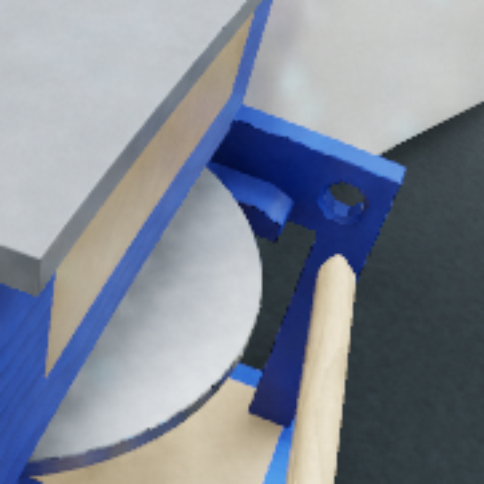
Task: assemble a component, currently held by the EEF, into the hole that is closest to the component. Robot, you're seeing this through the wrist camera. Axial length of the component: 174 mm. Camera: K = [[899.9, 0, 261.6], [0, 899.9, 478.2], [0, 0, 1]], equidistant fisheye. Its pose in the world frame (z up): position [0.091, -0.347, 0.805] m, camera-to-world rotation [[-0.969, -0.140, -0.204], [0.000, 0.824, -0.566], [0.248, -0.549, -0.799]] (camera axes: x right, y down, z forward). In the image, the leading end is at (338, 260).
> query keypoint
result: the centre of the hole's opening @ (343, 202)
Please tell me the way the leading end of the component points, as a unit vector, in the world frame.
[-0.15, -0.99, -0.04]
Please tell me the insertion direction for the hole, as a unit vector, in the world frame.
[-0.28, -0.96, 0.01]
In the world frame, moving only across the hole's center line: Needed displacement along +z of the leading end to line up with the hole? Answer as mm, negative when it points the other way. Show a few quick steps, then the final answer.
Move right ≈ -3.7 mm, along [-0.96, 0.28, 0.03]
Move farther from the camera ≈ -2.2 mm, along [-0.03, 0.00, -1.00]
z: -3.7 × 0.03 + -2.2 × -1.0 = 2.1 mm
Answer: 2.1
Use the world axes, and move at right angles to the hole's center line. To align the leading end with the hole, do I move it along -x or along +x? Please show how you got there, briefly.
Move right ≈ -3.7 mm, along [-0.96, 0.28, 0.03]
Move farther from the camera ≈ -2.2 mm, along [-0.03, 0.00, -1.00]
x: -3.7 × -0.96 + -2.2 × -0.03 = 3.6 mm
Answer: +x
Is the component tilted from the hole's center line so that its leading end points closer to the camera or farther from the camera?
Farther
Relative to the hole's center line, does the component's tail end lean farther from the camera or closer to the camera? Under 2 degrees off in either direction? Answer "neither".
Closer
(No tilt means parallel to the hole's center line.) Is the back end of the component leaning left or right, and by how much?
Right, 8°
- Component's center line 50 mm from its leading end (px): (317, 422)
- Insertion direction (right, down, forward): [0.28, -0.76, 0.59]
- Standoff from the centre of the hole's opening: 19.0 mm
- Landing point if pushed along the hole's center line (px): (355, 215)
